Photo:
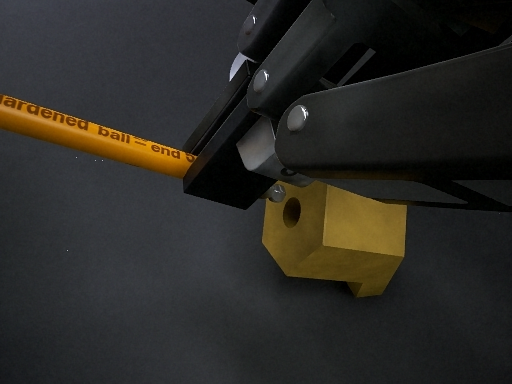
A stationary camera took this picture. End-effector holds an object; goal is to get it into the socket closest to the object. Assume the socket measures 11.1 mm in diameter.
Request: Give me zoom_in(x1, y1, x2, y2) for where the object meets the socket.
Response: zoom_in(250, 140, 360, 250)
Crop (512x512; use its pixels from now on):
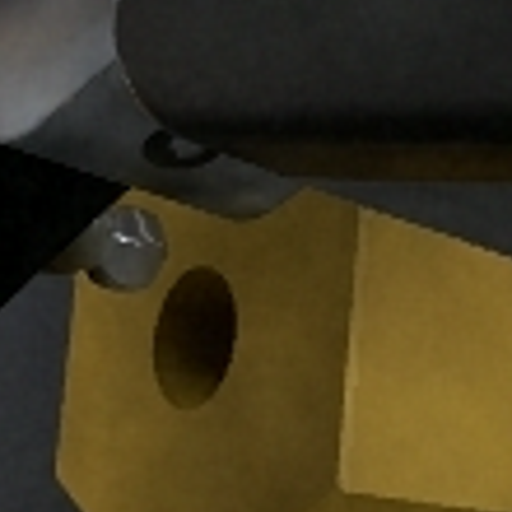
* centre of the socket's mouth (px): (193, 337)
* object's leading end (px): (148, 256)
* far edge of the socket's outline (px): (155, 329)
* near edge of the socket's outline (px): (234, 346)
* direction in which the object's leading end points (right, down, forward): [0.82, 0.24, 0.52]
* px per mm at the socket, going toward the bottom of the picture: 13.3
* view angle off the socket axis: 57 degrees
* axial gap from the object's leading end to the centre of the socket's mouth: 7.4 mm
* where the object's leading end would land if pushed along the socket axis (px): (232, 273)
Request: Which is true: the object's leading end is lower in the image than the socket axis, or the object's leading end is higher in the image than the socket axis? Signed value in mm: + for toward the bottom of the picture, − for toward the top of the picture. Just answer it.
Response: -5.3
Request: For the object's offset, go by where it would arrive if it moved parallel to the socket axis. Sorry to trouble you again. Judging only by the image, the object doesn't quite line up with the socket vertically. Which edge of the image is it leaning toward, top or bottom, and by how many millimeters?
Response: Top, 5.3 mm
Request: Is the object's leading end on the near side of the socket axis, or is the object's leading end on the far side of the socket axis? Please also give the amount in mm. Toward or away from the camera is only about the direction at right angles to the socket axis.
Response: near side, 3.5 mm
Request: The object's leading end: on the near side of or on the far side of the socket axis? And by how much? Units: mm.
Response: near side, 3.5 mm
